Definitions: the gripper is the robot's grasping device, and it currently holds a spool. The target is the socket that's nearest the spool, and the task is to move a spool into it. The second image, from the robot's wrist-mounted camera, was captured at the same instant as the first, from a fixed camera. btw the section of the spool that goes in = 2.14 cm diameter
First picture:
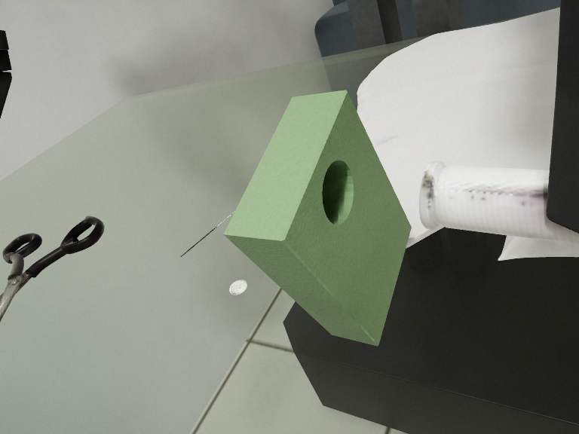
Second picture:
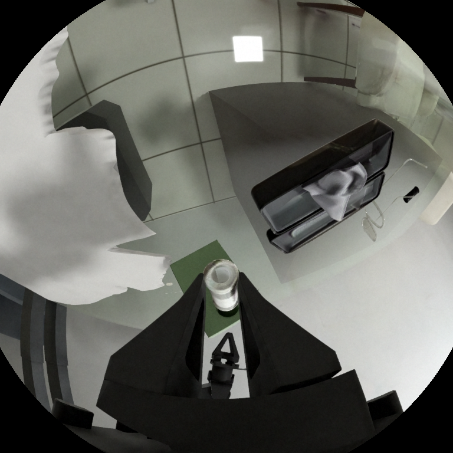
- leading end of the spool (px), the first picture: (428, 195)
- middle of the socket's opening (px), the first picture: (338, 192)
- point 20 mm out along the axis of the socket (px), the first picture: (391, 193)
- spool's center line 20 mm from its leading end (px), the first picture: (498, 200)
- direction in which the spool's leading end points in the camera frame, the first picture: [-0.83, -0.11, 0.54]
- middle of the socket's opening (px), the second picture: (227, 306)
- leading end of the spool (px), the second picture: (225, 298)
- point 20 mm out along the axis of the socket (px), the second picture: (226, 301)
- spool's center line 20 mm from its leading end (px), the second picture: (223, 291)
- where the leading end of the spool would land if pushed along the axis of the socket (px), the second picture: (227, 306)
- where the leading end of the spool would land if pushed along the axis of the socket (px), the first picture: (338, 192)
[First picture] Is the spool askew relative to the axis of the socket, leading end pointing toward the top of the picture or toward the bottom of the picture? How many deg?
3° up
